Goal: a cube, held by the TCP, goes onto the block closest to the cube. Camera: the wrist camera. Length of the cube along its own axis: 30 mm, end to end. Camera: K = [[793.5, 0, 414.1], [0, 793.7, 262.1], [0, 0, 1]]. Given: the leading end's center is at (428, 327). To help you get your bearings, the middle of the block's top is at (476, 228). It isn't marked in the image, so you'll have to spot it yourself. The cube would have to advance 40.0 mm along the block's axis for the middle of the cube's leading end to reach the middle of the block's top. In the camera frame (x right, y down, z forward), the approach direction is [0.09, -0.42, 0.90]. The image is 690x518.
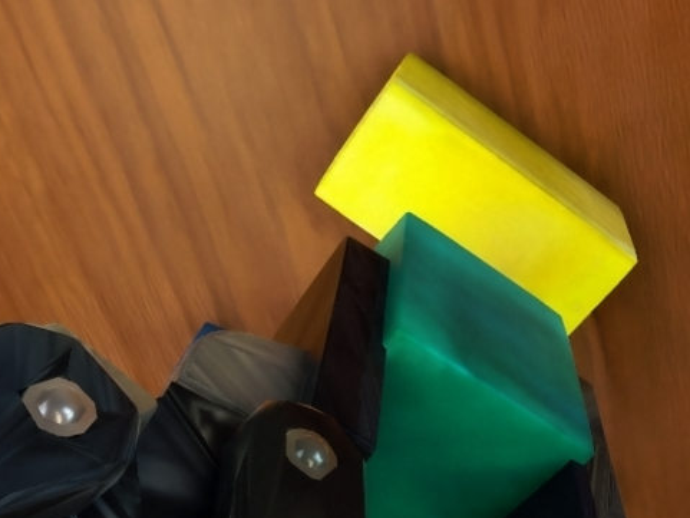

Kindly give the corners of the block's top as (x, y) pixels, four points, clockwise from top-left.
(392, 79), (641, 262), (548, 358), (310, 194)
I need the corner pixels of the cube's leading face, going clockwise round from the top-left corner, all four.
(407, 206), (564, 315), (445, 429), (296, 339)
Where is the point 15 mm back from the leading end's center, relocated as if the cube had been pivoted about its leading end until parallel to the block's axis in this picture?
(420, 382)
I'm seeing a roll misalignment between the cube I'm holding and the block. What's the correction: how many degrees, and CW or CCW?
2° CCW
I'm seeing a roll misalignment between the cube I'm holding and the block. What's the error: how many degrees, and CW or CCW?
2° CW
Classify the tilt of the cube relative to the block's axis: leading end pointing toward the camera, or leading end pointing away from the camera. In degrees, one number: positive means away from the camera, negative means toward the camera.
-4
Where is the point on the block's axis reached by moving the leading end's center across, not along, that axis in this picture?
(471, 329)
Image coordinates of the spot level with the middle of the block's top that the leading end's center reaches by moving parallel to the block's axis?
(442, 226)
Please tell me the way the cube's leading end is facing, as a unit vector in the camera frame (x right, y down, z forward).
[0.03, -0.50, 0.87]
